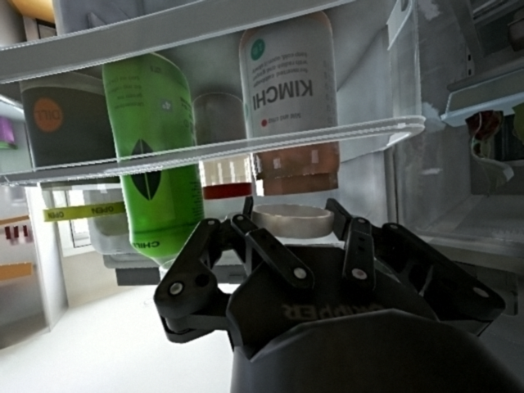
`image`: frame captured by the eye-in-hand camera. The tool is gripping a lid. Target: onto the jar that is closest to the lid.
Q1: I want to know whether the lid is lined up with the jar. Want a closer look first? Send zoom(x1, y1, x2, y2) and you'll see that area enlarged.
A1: zoom(210, 120, 380, 290)
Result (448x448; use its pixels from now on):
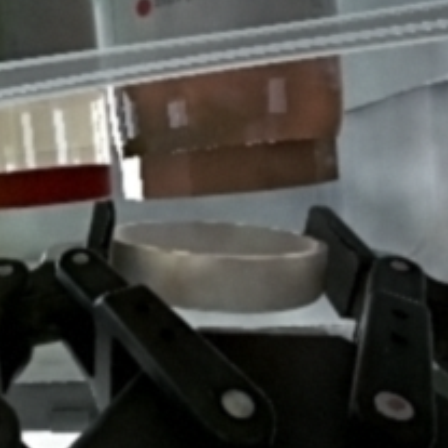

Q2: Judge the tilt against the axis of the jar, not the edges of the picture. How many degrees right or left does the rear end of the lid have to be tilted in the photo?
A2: 8° right.

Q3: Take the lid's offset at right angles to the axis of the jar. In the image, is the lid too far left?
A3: Yes

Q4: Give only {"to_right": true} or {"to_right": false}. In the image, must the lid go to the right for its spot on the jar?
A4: {"to_right": true}
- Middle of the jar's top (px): (227, 188)
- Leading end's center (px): (212, 234)
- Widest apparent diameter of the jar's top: 212 px
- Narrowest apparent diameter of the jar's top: 10 px
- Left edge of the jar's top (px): (127, 197)
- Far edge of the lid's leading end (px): (213, 221)
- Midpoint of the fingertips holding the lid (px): (206, 219)
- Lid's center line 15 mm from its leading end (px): (210, 277)
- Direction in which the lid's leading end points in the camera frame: [0.03, -1.00, -0.09]
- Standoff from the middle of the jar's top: 1.6 cm
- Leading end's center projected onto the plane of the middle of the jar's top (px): (208, 189)
